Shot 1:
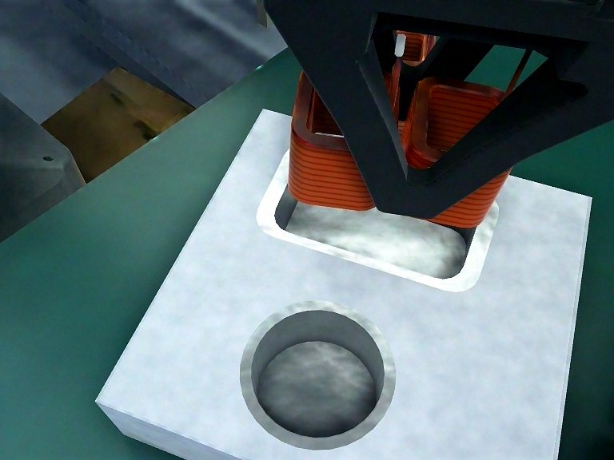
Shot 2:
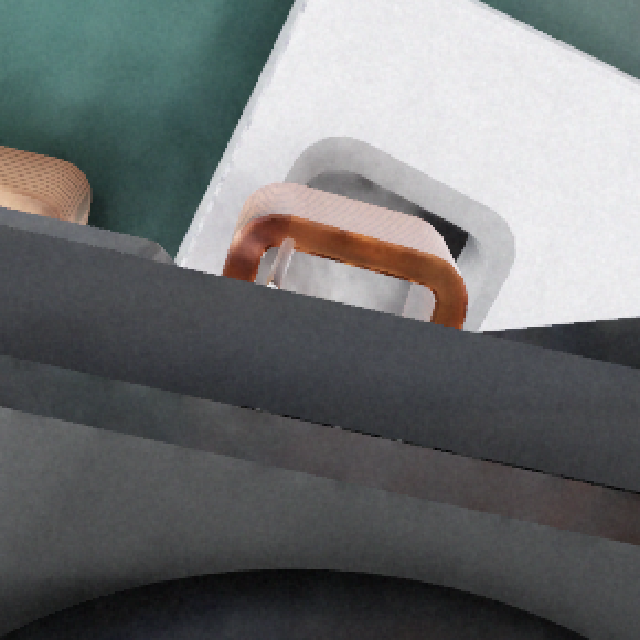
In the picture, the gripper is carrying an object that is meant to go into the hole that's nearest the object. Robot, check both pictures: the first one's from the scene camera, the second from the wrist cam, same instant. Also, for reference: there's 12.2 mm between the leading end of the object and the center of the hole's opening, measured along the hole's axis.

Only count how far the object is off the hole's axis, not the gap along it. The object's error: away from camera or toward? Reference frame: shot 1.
Away from the camera.
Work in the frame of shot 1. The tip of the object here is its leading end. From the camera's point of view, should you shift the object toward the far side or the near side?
The near side
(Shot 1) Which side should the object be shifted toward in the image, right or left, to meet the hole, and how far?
Left, 1 mm
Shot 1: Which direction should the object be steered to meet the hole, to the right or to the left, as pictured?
It should be steered to the left.
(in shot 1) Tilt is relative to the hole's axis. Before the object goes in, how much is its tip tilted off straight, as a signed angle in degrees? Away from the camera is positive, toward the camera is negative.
-2°
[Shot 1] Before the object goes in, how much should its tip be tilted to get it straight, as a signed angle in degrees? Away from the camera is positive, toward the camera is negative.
+2°
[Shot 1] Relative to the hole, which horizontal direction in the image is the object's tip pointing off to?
Left
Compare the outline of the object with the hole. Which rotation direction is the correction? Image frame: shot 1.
Clockwise
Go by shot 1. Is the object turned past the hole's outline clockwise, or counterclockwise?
counterclockwise
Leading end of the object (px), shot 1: x=389, y=173
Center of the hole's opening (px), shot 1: x=377, y=210
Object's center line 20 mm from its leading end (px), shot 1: x=404, y=119
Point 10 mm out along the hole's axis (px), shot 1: x=381, y=188
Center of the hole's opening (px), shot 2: x=329, y=356
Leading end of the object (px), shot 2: x=308, y=374
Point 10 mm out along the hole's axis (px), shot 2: x=331, y=383
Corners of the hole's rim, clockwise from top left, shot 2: x=312, y=154, x=505, y=243, x=345, y=539, x=161, y=464
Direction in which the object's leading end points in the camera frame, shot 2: [-0.02, -0.20, 0.98]
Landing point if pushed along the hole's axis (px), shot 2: x=307, y=341
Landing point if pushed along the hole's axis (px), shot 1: x=384, y=200
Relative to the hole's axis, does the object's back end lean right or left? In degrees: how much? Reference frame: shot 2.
1 deg left
